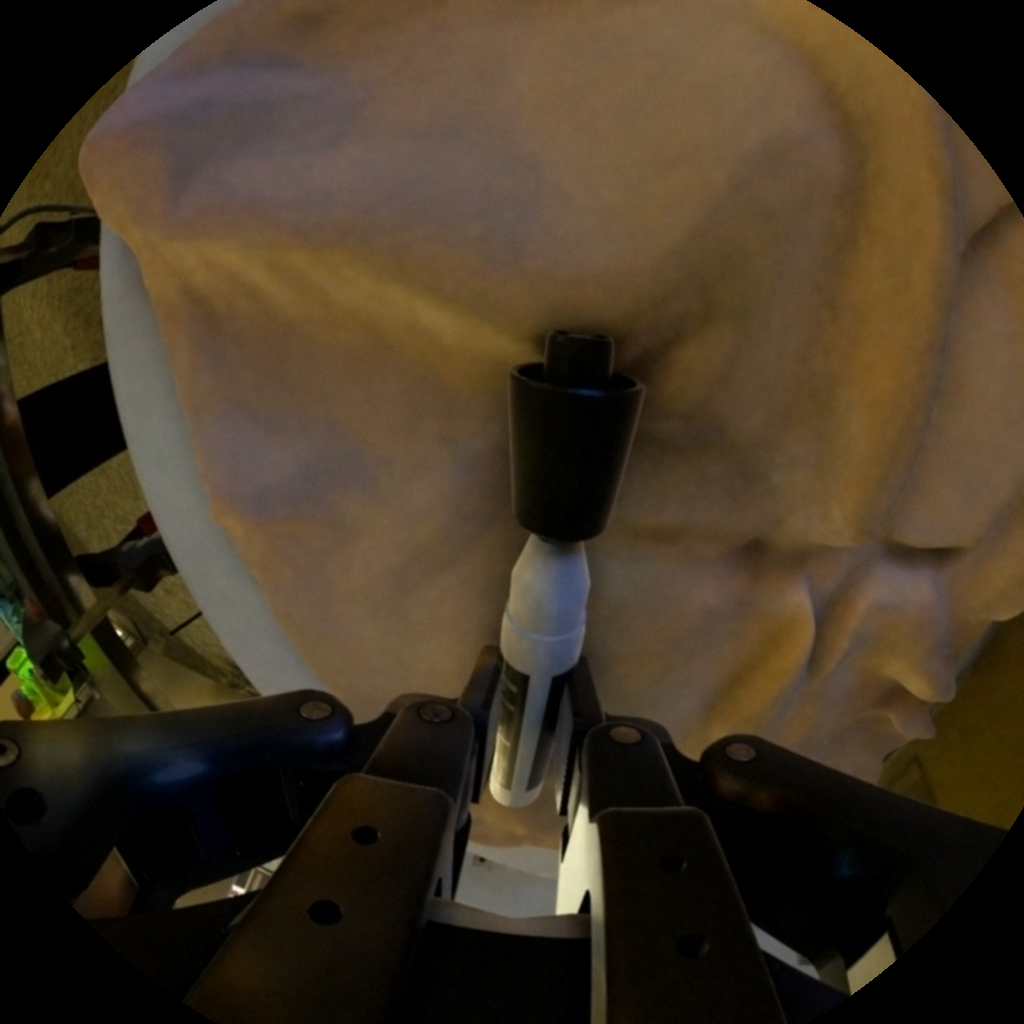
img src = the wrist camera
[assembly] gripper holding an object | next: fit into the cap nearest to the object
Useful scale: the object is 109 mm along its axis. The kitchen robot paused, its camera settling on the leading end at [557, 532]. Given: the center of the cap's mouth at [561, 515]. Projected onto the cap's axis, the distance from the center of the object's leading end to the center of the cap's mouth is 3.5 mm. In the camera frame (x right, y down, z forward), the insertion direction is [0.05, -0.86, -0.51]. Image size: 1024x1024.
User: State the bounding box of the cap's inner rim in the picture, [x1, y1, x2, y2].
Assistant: [516, 493, 605, 540]

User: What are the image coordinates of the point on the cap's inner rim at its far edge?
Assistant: [563, 494]

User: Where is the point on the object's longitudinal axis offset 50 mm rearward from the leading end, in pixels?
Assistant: [531, 701]

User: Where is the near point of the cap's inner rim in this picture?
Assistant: [557, 540]

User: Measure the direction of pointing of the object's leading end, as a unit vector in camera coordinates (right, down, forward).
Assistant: [0.06, -0.86, -0.50]

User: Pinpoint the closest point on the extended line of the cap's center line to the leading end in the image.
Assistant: [558, 532]

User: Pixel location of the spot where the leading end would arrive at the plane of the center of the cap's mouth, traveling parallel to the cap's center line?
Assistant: [560, 514]

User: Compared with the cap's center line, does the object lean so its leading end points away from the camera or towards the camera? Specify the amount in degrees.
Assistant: away, 1°

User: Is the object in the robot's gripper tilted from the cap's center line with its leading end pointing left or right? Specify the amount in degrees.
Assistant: 0°

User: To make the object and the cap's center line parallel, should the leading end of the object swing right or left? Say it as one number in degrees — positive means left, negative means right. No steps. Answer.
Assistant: 0

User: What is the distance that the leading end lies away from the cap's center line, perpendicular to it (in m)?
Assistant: 0.0002 m
